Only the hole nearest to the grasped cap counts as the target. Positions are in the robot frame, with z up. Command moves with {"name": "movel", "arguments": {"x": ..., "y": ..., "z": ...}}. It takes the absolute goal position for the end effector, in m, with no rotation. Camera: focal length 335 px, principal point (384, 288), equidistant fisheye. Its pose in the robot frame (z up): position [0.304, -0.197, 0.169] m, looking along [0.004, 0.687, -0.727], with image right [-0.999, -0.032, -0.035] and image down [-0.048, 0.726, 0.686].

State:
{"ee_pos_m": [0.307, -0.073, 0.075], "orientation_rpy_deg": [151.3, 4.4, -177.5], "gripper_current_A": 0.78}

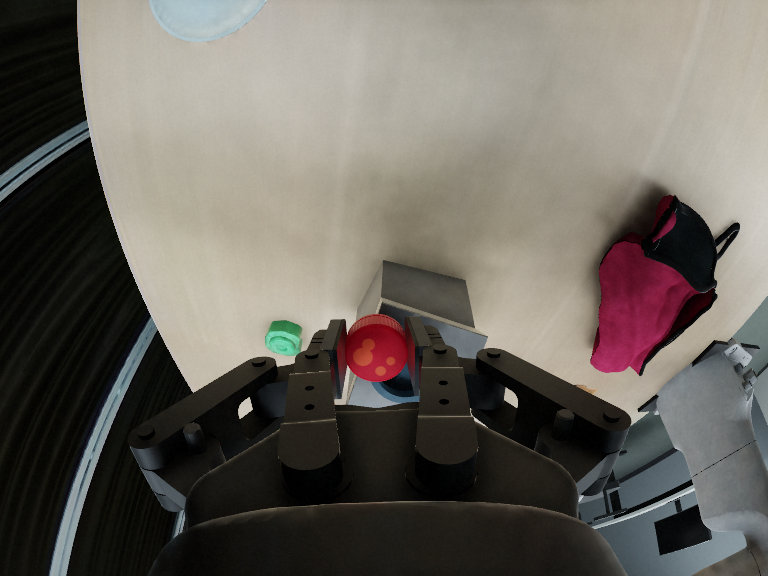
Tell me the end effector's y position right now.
-0.073
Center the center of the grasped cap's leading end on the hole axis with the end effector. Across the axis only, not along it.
{"name": "movel", "arguments": {"x": 0.291, "y": -0.062, "z": 0.084}}
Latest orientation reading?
[151.3, 4.4, -177.5]
